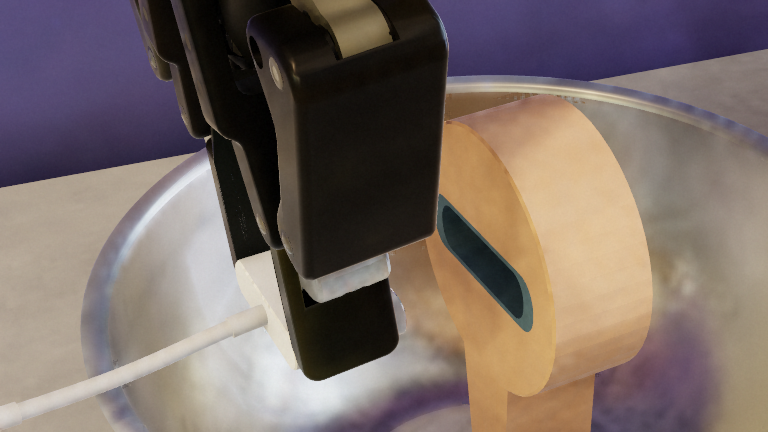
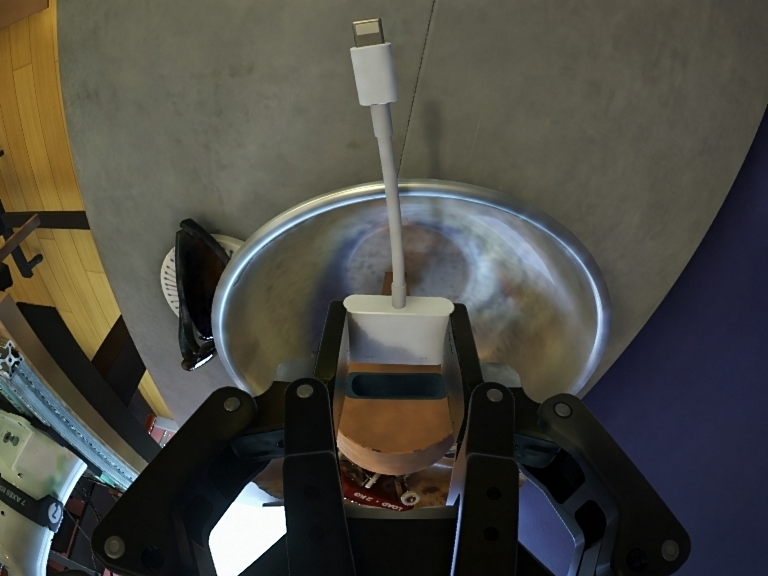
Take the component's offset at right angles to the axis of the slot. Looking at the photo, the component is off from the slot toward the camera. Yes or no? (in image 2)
Yes
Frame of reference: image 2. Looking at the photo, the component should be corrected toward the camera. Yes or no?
No
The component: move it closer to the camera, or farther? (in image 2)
Farther
